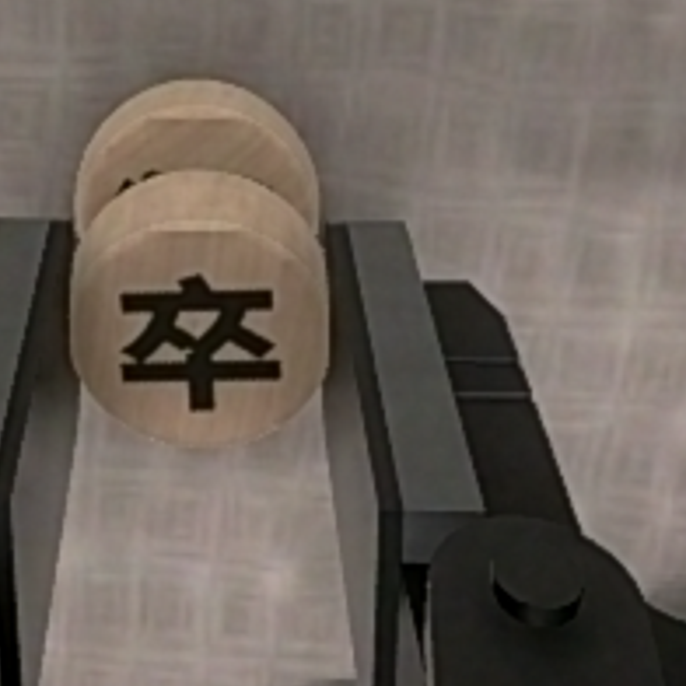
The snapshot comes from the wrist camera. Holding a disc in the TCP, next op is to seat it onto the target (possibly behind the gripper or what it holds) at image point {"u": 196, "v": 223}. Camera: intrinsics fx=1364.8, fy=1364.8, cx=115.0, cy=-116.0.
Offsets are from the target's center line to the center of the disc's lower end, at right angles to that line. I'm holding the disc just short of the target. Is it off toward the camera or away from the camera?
It's off away from the camera.
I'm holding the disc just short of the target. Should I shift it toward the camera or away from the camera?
I should shift it toward the camera.
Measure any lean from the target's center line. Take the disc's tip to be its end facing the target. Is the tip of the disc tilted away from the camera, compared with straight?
No
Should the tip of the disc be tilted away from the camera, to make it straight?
Yes
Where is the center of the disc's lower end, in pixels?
(199, 274)
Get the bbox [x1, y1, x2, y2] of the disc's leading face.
[76, 163, 324, 379]
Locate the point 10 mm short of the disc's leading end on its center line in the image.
(199, 338)
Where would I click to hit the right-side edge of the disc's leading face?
(324, 279)
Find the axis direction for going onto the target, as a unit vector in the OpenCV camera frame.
[0.07, -0.15, 0.99]
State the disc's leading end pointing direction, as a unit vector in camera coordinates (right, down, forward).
[0.07, -0.30, 0.95]
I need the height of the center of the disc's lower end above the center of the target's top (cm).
0.44 cm
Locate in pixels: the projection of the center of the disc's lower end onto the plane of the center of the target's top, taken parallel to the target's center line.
(200, 254)
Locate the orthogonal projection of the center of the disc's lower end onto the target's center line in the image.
(195, 242)
